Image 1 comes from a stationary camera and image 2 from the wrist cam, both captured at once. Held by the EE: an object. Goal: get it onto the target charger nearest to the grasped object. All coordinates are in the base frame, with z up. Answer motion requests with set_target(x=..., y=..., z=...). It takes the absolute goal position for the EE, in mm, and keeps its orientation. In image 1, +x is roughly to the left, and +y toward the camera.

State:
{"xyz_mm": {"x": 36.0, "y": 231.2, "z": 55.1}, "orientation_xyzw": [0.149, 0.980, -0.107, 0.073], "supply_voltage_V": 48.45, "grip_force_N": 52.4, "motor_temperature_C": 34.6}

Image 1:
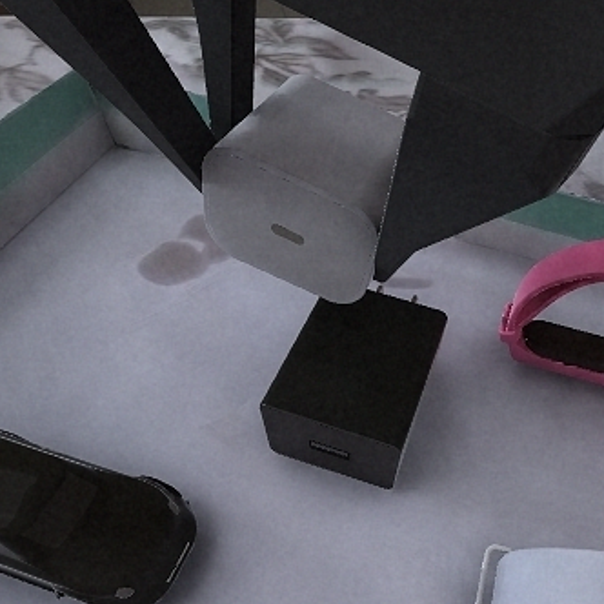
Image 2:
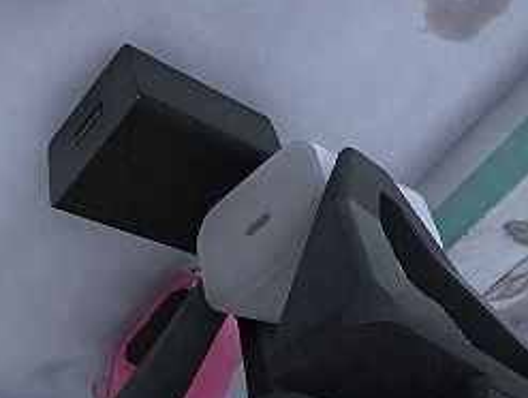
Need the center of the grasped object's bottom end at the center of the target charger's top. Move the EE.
set_target(x=20.1, y=258.1, z=38.1)
